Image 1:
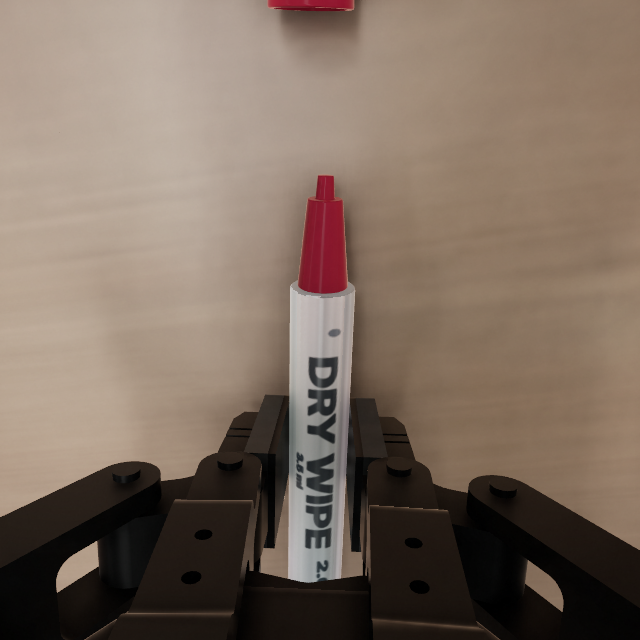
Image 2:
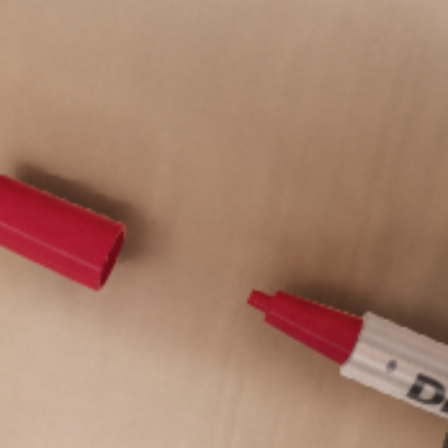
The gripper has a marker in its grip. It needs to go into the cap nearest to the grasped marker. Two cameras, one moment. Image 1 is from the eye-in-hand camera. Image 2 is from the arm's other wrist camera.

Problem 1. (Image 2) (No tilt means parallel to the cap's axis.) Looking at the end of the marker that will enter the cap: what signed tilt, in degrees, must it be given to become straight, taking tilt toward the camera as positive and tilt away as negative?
4°

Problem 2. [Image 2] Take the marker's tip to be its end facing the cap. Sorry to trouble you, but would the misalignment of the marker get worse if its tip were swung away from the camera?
Yes

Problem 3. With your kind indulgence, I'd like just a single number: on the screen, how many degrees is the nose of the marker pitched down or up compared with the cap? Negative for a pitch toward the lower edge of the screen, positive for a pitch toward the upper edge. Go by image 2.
+3°

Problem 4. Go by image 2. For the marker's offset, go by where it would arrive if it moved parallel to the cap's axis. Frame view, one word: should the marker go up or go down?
down

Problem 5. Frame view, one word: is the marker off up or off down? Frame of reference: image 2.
up

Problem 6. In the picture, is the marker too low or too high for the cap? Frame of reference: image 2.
It's too high in the picture.
